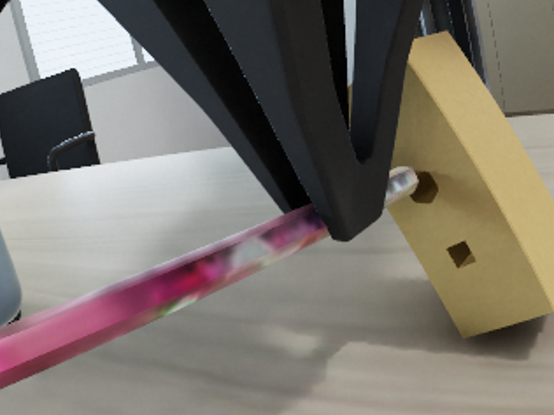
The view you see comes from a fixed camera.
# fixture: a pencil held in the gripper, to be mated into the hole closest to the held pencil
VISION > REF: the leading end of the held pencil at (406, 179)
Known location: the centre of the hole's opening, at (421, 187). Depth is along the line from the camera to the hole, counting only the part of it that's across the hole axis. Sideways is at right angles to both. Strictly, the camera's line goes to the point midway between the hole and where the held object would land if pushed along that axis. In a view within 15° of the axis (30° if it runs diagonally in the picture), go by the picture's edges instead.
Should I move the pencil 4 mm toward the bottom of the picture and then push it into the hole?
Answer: No. Tilt the pencil's tail end 6 deg toward the bottom of the picture and 4 deg to the far side, pivoting on its leading end. Then make that move, and push it straight in.
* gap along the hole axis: 3 mm
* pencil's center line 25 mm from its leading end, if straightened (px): (353, 218)
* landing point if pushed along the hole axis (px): (412, 175)
